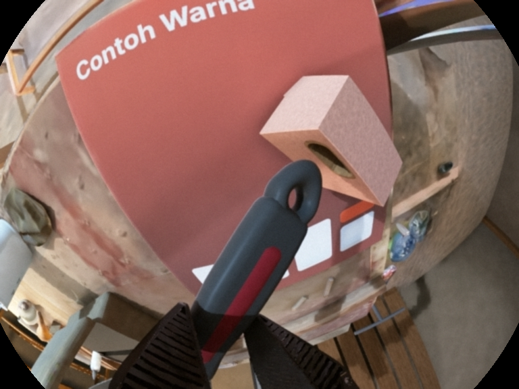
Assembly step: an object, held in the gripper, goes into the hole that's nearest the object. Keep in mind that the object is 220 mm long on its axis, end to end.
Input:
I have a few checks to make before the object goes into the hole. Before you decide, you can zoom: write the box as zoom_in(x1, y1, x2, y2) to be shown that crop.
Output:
zoom_in(140, 90, 430, 380)
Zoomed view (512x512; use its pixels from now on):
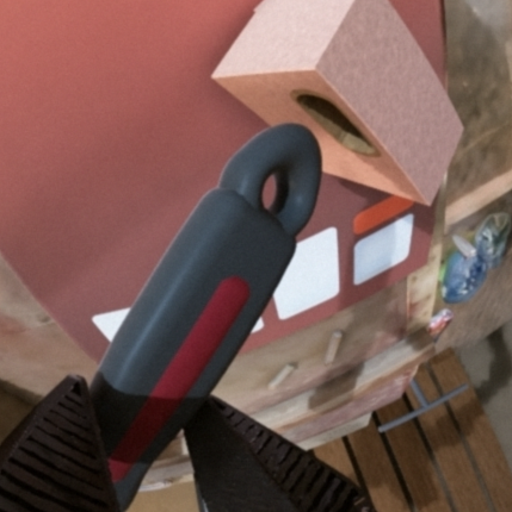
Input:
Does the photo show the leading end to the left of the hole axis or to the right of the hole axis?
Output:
left
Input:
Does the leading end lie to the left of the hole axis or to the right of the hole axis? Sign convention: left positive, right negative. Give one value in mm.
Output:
+7.3
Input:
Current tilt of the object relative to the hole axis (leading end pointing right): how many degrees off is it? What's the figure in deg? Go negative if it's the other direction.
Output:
-2.7
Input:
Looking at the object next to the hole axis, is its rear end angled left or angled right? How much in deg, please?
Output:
2.7° right
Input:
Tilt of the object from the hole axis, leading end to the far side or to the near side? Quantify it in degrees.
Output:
10.1° to the far side
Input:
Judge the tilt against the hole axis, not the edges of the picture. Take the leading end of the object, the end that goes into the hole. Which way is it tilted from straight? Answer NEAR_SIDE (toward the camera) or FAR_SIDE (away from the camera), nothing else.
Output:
FAR_SIDE
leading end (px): (304, 128)
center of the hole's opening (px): (336, 125)
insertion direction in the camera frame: [0.53, -0.85, 0.02]
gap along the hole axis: 5.8 mm
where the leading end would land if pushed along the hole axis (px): (314, 111)
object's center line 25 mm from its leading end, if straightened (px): (256, 206)
